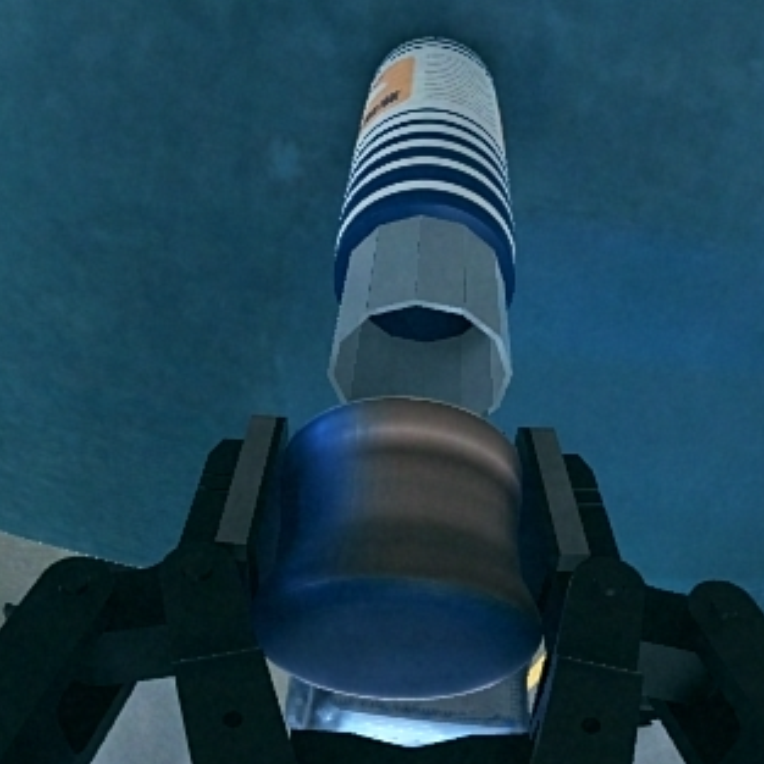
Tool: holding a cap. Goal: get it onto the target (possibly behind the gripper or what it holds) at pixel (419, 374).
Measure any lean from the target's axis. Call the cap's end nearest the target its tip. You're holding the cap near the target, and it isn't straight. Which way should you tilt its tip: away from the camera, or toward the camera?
away
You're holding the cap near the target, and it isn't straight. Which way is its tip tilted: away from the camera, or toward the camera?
toward
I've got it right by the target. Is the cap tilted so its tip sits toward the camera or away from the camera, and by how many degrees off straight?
Tip toward the camera, 4°
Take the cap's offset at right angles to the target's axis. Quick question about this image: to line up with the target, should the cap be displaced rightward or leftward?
It should be displaced rightward.
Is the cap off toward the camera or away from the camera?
away from the camera
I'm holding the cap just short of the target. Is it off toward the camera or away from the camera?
It's off away from the camera.
